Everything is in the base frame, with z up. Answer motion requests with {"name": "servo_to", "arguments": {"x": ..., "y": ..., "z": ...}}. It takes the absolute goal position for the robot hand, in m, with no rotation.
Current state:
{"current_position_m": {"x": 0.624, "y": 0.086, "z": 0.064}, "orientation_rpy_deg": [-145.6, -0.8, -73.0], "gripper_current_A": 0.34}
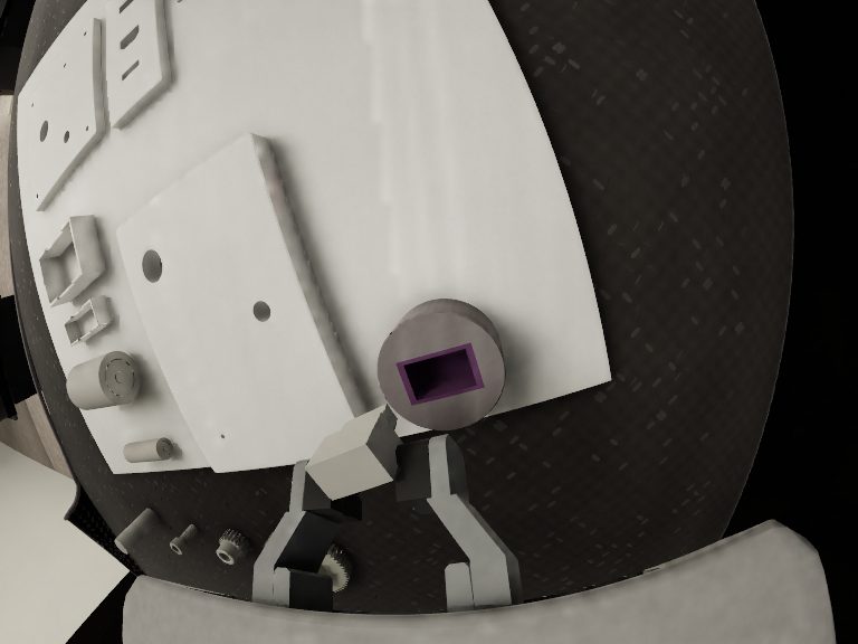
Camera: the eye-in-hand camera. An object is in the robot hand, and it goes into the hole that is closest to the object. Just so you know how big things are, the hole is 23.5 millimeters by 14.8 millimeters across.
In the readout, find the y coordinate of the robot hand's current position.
0.086
